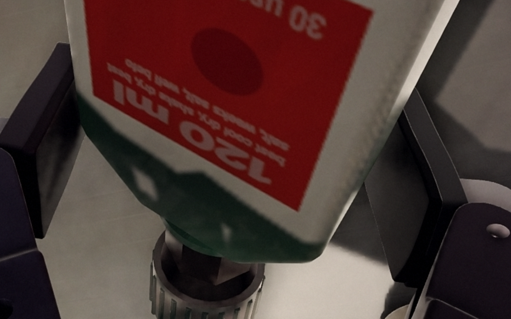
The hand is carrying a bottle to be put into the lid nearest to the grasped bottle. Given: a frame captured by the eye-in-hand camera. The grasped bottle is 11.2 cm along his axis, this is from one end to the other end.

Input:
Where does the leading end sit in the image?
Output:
x=212, y=240
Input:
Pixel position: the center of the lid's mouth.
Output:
x=209, y=258
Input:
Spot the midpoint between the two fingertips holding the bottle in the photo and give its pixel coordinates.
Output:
x=230, y=85
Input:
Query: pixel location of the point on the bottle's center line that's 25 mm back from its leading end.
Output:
x=221, y=188
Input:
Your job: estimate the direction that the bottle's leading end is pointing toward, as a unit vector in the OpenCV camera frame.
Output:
[-0.07, 0.68, 0.73]
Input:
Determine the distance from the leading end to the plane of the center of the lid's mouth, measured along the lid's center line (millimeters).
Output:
5.7
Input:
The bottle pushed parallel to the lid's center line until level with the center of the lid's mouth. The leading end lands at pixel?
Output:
x=210, y=253
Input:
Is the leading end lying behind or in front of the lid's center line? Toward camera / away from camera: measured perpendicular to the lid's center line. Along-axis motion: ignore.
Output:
Behind
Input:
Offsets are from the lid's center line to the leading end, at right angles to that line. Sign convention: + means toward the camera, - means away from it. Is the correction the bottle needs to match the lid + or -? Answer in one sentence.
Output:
The correction is +.
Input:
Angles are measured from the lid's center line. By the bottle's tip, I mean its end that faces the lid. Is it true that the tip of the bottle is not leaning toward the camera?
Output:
Yes
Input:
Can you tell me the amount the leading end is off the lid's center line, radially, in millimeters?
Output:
1.6
